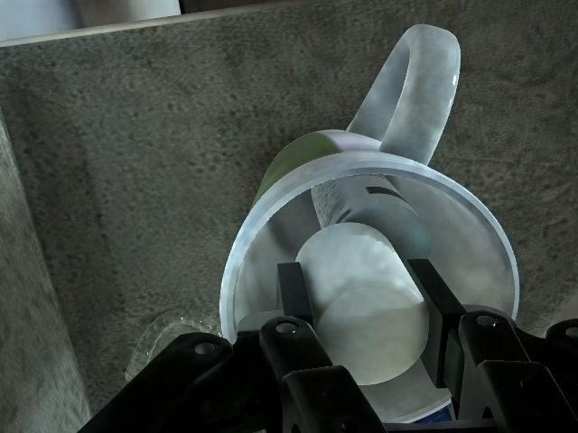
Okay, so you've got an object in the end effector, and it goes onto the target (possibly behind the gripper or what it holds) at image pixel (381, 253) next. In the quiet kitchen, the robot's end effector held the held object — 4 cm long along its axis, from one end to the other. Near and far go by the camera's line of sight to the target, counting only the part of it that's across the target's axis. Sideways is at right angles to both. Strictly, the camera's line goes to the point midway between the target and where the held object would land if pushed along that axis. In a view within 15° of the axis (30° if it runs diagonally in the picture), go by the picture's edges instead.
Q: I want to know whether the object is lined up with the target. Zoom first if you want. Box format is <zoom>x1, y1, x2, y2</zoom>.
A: <zoom>150, 103, 480, 433</zoom>
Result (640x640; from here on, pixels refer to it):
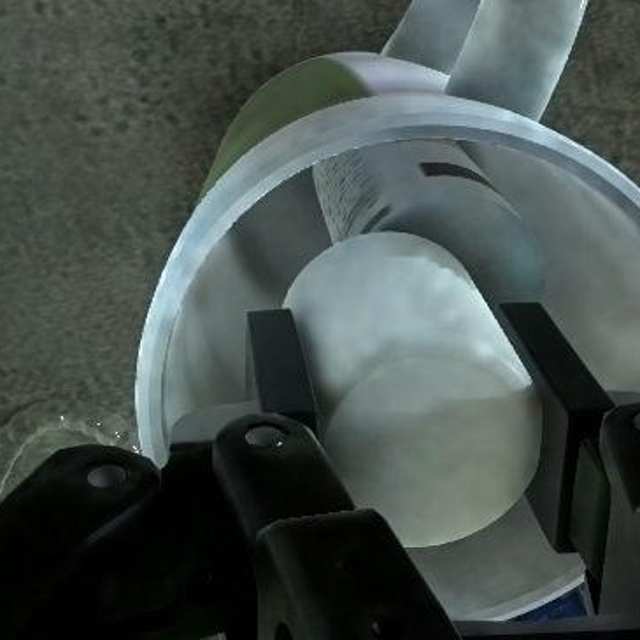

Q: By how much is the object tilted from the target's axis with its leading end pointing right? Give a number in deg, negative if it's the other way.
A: -1

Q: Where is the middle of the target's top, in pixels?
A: (448, 291)

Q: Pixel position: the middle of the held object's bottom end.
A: (379, 324)

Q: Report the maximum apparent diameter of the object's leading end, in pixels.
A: 204

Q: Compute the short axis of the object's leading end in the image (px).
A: 178

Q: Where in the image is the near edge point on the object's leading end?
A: (341, 238)

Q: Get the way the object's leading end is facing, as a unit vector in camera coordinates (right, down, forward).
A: [-0.06, -0.33, 0.94]

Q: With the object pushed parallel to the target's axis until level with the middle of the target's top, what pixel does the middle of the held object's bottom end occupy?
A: (375, 313)

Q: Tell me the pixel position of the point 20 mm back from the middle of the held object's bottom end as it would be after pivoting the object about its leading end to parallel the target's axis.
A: (396, 378)
